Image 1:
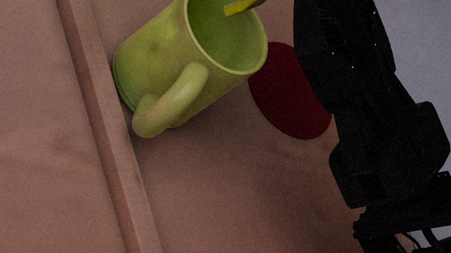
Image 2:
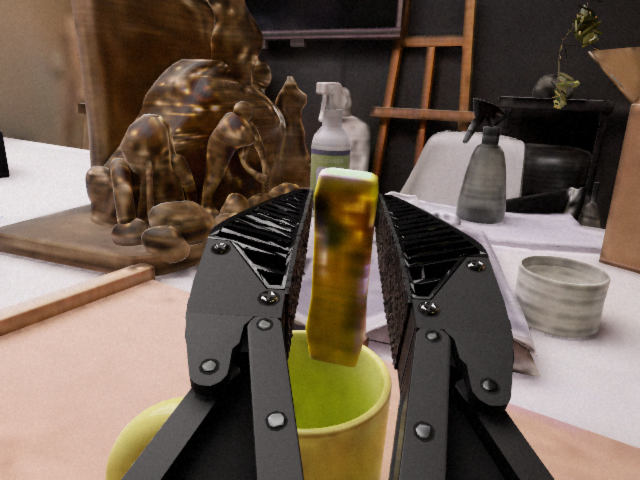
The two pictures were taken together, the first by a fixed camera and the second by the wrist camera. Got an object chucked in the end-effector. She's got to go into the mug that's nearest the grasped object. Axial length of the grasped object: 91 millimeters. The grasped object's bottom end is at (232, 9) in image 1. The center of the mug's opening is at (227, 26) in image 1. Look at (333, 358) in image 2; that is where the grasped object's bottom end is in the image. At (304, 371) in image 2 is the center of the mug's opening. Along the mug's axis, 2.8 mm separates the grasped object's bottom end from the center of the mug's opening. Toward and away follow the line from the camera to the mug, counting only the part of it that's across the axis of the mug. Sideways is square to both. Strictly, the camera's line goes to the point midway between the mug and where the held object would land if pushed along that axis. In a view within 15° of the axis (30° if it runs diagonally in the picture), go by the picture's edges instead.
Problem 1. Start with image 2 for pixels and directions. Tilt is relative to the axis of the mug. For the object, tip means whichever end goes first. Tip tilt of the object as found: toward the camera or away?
As found, the tip is tilted 12.4° away from the camera.
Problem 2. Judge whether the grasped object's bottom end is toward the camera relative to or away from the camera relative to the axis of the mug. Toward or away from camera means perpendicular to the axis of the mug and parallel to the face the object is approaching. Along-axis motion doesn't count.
away
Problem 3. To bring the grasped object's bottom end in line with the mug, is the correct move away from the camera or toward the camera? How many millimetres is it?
toward, 8 mm
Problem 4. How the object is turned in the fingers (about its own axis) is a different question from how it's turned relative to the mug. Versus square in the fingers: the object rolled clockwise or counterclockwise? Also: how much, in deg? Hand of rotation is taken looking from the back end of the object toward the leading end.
clockwise, 11.0°
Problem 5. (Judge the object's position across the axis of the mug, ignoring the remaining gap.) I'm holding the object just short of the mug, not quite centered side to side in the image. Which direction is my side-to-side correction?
Leftward.
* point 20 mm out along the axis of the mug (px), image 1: (244, 14)
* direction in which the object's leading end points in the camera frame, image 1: [-0.74, 0.25, 0.63]
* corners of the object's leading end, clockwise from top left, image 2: (312, 347), (358, 356), (355, 370), (308, 360)
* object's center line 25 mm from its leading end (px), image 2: (336, 316)
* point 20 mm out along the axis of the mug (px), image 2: (305, 332)
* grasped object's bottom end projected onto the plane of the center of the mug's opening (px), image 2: (333, 363)
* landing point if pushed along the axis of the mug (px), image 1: (229, 11)
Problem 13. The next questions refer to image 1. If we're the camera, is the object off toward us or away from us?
away from us
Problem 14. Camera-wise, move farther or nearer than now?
Nearer
